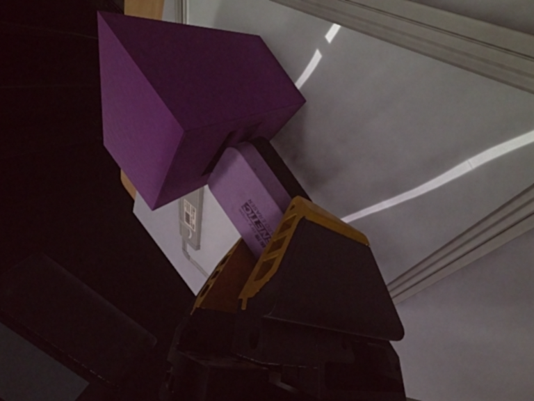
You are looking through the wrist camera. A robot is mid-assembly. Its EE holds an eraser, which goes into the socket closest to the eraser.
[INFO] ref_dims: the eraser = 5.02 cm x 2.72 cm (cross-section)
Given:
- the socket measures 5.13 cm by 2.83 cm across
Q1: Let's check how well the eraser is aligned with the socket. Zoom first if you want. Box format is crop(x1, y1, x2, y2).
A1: crop(120, 80, 300, 260)
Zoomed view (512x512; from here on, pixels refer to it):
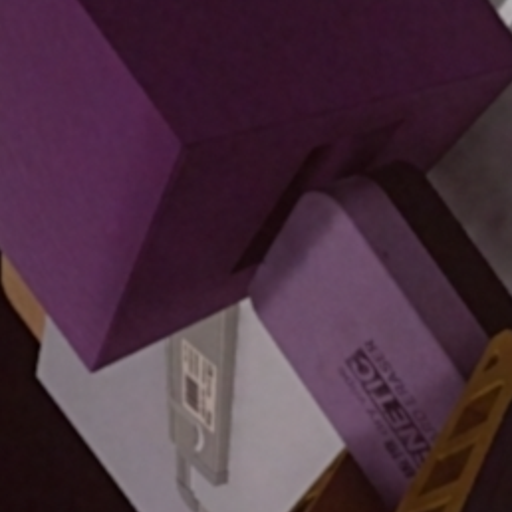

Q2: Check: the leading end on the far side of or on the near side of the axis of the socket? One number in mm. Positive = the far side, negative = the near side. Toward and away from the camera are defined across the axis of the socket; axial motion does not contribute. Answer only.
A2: 3

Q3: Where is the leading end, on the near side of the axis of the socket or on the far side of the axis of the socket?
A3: far side

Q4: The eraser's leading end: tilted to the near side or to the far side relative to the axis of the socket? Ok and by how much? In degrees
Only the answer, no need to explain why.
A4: far side, 4°

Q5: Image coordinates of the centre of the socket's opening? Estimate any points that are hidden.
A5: (310, 203)

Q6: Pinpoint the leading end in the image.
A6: (314, 221)

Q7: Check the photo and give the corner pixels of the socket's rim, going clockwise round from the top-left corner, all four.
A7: (313, 146), (405, 118), (309, 240), (228, 276)

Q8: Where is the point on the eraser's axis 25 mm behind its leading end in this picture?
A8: (374, 305)

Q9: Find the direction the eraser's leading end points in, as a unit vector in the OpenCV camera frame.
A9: [-0.58, -0.81, 0.06]

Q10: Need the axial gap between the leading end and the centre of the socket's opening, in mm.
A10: 3 mm

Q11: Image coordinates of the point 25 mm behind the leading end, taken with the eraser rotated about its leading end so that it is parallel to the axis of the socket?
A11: (376, 306)

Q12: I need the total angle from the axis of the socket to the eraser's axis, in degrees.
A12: 4°
